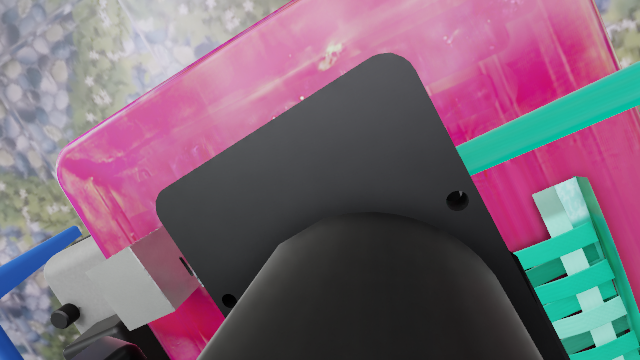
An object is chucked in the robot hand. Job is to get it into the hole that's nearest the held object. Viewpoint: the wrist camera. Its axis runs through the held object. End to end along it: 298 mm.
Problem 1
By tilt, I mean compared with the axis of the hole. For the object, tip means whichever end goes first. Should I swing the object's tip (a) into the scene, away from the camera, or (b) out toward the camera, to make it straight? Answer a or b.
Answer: b
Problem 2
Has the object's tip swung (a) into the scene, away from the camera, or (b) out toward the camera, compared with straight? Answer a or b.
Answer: a
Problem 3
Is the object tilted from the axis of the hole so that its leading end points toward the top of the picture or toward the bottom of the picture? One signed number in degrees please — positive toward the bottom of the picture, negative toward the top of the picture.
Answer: -1.3
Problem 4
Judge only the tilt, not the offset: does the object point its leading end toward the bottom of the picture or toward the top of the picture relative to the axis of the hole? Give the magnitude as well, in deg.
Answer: up, 1.3 degrees
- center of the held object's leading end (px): [196, 278]
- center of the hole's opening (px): [186, 266]
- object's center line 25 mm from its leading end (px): [220, 267]
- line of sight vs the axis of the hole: 42.6 degrees
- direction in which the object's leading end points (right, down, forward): [-0.81, 0.41, 0.42]
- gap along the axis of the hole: 7 mm
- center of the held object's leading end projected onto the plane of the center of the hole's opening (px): [189, 281]
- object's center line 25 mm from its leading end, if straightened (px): [221, 265]
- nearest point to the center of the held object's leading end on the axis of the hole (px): [192, 262]
